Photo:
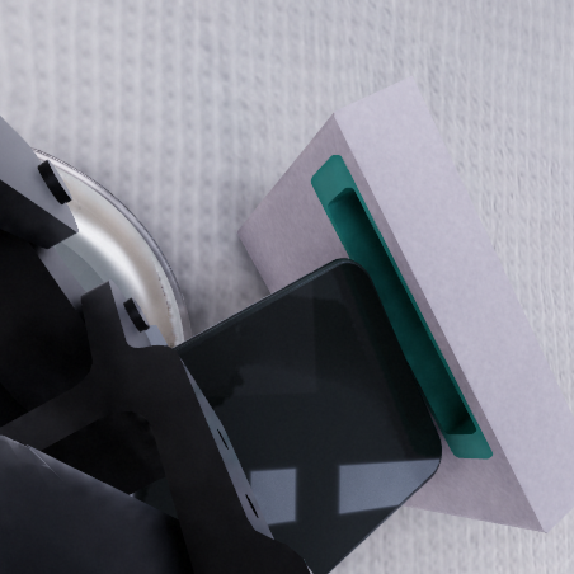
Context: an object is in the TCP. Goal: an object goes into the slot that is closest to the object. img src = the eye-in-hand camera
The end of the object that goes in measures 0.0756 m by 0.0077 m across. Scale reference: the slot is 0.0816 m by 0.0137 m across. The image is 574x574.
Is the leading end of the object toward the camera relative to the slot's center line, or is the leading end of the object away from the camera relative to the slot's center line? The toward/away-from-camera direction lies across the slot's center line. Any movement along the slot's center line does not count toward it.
away
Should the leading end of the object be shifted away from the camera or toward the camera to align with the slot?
toward
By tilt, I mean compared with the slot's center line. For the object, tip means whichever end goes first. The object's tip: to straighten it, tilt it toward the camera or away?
Toward, by 6°.
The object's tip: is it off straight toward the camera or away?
Away, by 6°.
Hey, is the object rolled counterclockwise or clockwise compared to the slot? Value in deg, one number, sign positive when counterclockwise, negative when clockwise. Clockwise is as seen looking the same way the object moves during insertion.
-5
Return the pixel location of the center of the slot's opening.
(402, 320)
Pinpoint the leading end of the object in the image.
(400, 361)
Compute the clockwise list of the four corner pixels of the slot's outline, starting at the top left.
(325, 205), (350, 183), (479, 434), (446, 434)
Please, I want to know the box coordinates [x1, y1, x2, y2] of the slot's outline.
[325, 183, 479, 434]
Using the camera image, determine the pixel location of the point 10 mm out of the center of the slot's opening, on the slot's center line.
(379, 335)
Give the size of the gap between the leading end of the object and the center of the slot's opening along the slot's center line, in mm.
1 mm
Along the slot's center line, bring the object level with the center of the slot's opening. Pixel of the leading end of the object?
(403, 359)
